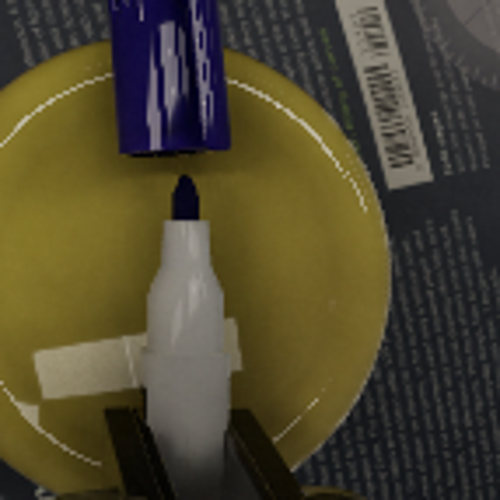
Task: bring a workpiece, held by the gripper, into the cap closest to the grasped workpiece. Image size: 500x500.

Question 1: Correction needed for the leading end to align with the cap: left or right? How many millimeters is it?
3 mm left

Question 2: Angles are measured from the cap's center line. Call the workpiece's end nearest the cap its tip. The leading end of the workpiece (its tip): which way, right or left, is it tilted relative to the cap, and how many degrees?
Right, 3°

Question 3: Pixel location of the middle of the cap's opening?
[166, 153]

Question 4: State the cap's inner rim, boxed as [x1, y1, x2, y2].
[126, 150, 206, 157]

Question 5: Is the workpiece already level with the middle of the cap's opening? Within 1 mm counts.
No

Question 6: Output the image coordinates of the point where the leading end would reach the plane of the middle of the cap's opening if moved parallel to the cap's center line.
[183, 151]
